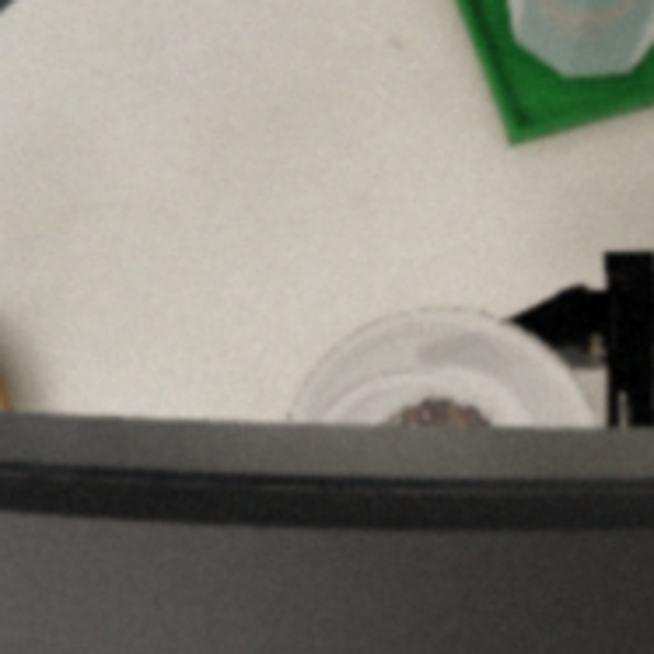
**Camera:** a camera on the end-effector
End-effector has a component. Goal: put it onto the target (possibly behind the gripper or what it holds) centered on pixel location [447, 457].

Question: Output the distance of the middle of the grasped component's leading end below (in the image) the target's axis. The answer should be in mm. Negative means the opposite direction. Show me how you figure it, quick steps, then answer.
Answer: Lower end at (409, 477), target at (447, 457)
Gap along the axis ≈ 4.1 mm
Pushed straight on, it lands at (409, 478)
Its miss has a component of 21.0 px toward the bottom of the picture
Scale that way ≈ 4.54 px/mm
Offset = 21.0 / 4.54 = 4.6 mm
So: 4.6

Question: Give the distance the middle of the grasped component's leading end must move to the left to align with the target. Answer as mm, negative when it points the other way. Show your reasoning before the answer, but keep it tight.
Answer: Lower end at (409, 477), target at (447, 457)
Gap along the axis ≈ 4.1 mm
Pushed straight on, it lands at (409, 478)
Its miss has a component of 37.4 px to the left
Scale that way ≈ 4.57 px/mm
Offset = 37.4 / 4.57 = 8.2 mm
So: -8.2
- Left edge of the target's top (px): (353, 457)
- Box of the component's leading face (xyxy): [299, 368, 517, 584]
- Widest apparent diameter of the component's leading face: 218 px
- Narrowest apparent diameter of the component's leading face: 214 px
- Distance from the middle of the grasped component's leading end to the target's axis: 9.4 mm
